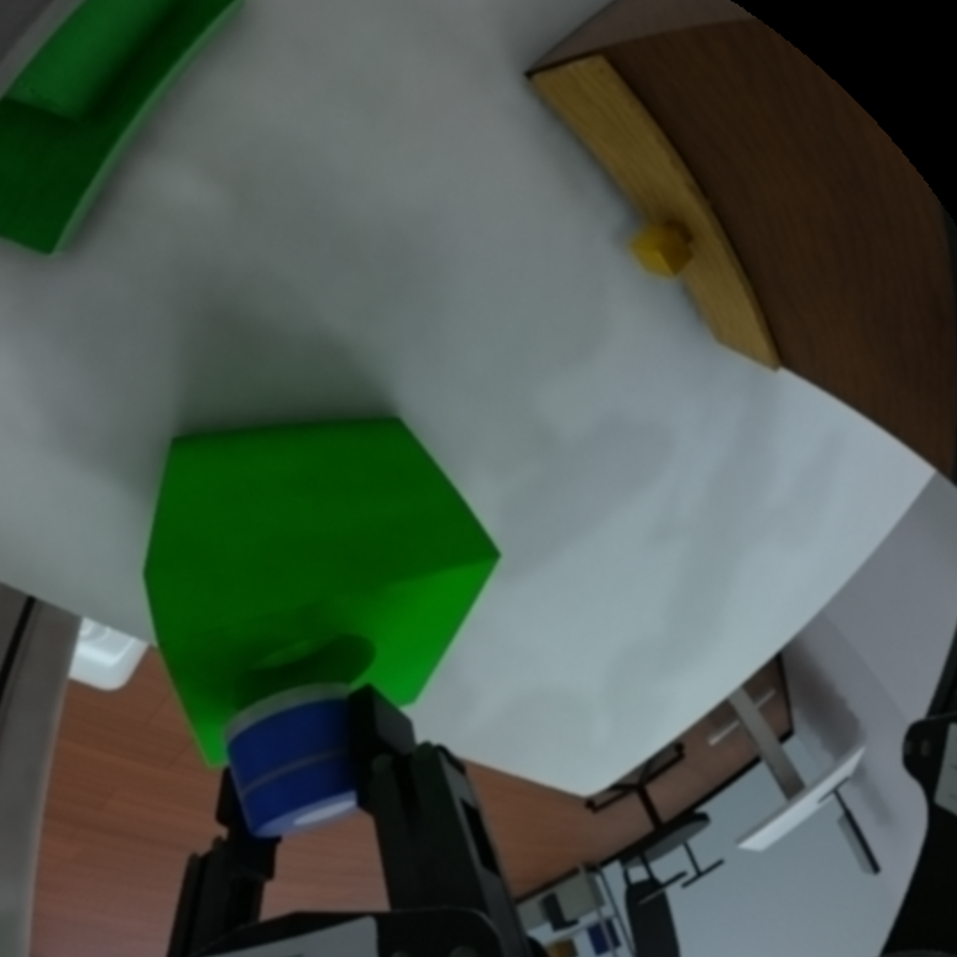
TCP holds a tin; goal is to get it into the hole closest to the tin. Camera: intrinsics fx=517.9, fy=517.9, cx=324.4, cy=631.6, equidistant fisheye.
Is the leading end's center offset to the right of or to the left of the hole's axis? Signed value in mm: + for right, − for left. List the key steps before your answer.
Leading end at (290, 717), hole at (303, 678)
Gap along the axis ≈ 11.0 mm
Pushed straight in, it lands at (277, 681)
Its miss has a component of 25.5 px left
Scale that way ≈ 3.62 px/mm
Offset = 25.5 / 3.62 = 7.0 mm
So: -7.0
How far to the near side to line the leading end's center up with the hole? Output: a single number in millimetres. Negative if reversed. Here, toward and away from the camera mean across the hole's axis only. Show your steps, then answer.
Leading end at (290, 717), hole at (303, 678)
Gap along the axis ≈ 11.0 mm
Pushed straight in, it lands at (277, 681)
Its miss has a component of 6.0 px to the near side
Scale that way ≈ 1.43 px/mm
Offset = 6.0 / 1.43 = 4.2 mm
So: -4.2
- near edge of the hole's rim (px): (293, 644)
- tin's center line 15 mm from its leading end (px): (308, 769)
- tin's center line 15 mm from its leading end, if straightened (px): (309, 769)
